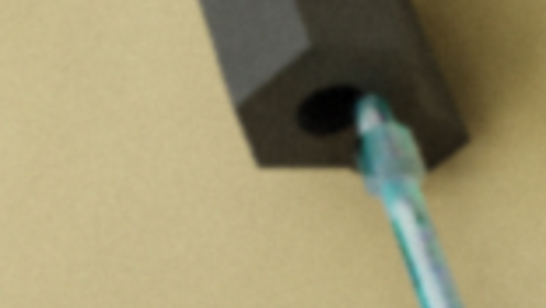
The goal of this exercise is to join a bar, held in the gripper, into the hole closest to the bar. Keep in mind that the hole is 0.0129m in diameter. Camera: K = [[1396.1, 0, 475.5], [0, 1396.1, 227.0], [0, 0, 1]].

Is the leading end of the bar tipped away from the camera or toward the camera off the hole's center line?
Away
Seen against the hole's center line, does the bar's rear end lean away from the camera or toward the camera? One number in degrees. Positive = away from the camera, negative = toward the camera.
-5
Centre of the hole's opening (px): (331, 110)
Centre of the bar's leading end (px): (368, 104)
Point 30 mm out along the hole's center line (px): (381, 247)
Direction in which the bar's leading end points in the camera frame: [-0.30, -0.73, 0.61]
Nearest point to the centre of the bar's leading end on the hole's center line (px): (334, 118)
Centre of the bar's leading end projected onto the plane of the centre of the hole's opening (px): (365, 97)
